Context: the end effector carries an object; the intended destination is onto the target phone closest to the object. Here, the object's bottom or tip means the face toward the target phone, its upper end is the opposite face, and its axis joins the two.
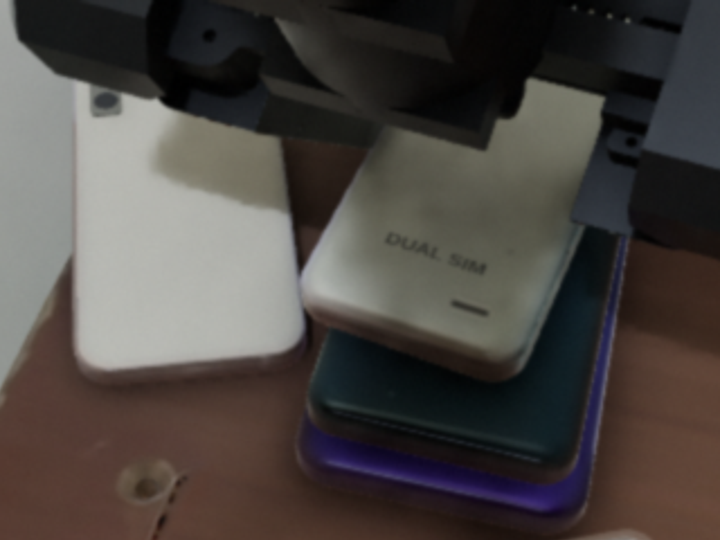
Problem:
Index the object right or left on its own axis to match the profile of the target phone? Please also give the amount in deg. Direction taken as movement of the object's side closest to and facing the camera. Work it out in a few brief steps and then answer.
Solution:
Across its bottom, its midline runs from [388, 139] to [598, 197]
Matched to the target phone, that would run from [383, 151] to [602, 184]
So it's rolled about 9° left
So: right, 9 degrees
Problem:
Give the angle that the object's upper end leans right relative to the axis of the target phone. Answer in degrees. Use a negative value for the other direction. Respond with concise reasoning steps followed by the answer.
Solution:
Bottom at [491, 168]
10 mm back along its center line: [491, 143]
If it were straight, that would be at [494, 141]
The difference has a component of 2.5 px left
At about 3.6 px/mm, that's 2.5 / 3.6 = 0.7 mm
Its upper end leans asin(0.7 / 10) = 4° that way, so its bottom points right
So: -4
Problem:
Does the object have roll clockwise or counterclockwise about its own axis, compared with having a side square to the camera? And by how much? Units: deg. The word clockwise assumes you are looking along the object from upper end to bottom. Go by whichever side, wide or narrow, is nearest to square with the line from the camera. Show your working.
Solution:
Across its bottom, its midline runs from [388, 139] to [598, 197]
Square to the camera, that would run from [379, 167] to [604, 168]
So it's rolled about 20° clockwise
So: clockwise, 20 degrees
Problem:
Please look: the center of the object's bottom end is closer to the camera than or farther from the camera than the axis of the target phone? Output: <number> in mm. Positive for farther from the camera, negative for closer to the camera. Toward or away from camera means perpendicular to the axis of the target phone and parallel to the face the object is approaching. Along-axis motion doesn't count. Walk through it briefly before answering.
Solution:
Bottom at [491, 168], target phone at [491, 233]
Gap along the axis ≈ 7.1 mm
Pushed straight on, it lands at [489, 186]
Its miss has a component of 46.9 px farther from the camera
Scale that way ≈ 2.55 px/mm
Offset = 46.9 / 2.55 = 18.4 mm
So: 18.4
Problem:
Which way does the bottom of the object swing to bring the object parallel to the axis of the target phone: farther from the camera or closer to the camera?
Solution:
closer
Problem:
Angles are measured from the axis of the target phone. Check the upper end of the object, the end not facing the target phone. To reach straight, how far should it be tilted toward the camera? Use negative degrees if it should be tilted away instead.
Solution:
-4°
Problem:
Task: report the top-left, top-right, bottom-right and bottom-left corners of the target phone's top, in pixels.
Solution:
[428, 50], [646, 90], [573, 467], [301, 408]
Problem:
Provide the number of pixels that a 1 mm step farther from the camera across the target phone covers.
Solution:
2.6
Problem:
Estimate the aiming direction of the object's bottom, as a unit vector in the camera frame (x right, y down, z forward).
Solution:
[0.04, 0.50, 0.86]
